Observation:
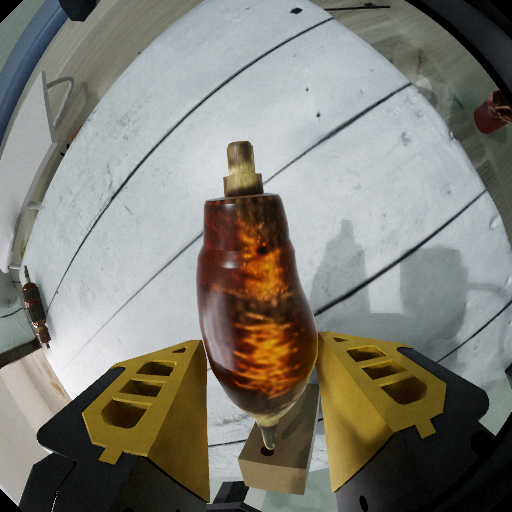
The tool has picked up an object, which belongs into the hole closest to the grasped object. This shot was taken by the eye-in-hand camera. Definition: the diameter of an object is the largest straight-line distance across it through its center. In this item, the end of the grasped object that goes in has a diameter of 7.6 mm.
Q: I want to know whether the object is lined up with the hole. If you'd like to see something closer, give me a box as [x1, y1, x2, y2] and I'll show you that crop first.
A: [240, 380, 340, 480]
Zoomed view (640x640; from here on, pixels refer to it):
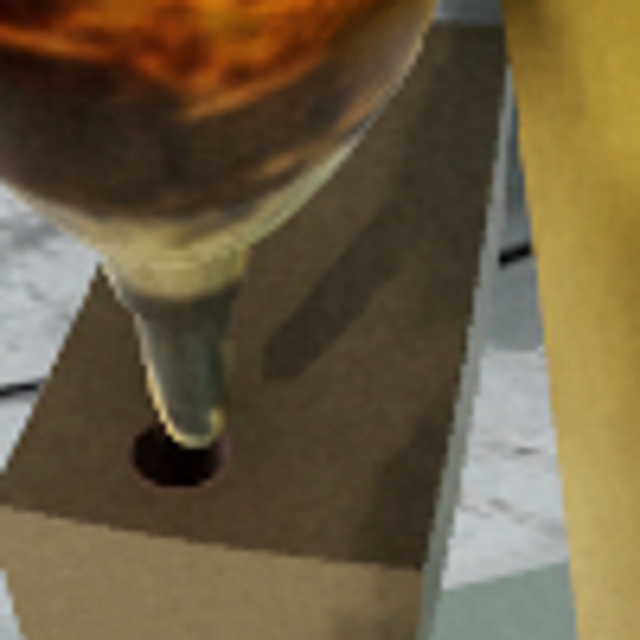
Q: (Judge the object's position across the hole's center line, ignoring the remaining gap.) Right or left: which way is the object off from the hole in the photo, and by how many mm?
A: Right, 1.9 mm
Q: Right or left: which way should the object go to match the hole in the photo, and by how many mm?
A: Left, 1.9 mm
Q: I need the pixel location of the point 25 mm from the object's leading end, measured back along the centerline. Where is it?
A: x=178, y=297
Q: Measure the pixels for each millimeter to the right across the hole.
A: 10.7
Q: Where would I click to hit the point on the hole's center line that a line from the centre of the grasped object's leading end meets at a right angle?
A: x=176, y=426
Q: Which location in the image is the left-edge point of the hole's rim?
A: x=130, y=457
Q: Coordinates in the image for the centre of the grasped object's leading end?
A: x=196, y=424
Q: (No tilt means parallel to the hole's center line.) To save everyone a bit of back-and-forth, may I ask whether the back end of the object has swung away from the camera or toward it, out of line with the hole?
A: Toward
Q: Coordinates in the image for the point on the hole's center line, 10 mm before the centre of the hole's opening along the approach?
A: x=172, y=394
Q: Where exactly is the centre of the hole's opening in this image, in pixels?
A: x=179, y=452
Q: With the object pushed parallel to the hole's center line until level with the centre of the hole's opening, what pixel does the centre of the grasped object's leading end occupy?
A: x=199, y=450
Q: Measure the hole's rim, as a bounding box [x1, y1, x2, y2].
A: [131, 417, 228, 488]
